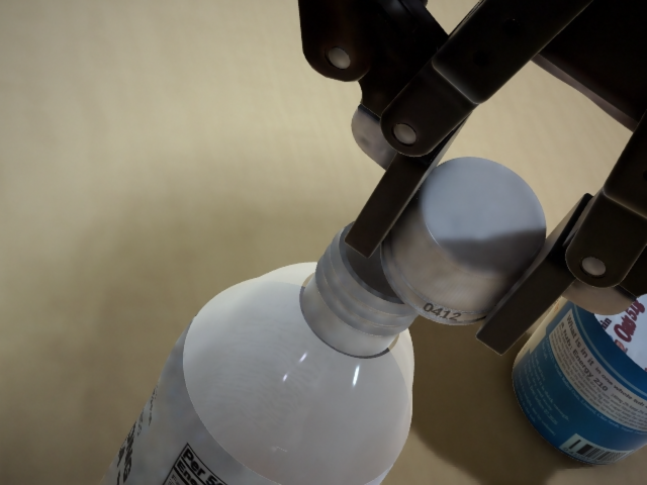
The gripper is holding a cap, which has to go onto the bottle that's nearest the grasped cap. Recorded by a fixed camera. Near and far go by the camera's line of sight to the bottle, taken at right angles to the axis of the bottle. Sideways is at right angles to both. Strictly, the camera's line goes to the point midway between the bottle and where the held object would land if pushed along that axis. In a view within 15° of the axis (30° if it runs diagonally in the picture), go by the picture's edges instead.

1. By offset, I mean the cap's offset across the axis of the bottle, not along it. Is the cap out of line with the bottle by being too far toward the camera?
No
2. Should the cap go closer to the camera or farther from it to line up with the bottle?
Closer
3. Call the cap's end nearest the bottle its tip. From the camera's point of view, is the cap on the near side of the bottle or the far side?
The far side.
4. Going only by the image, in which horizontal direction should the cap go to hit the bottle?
Leftward
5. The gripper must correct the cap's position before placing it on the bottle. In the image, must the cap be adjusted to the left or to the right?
To the left
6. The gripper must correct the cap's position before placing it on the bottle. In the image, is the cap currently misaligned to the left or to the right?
To the right
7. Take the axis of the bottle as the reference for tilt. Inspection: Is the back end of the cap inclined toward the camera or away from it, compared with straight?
The back end is inclined 16.0° toward the camera.
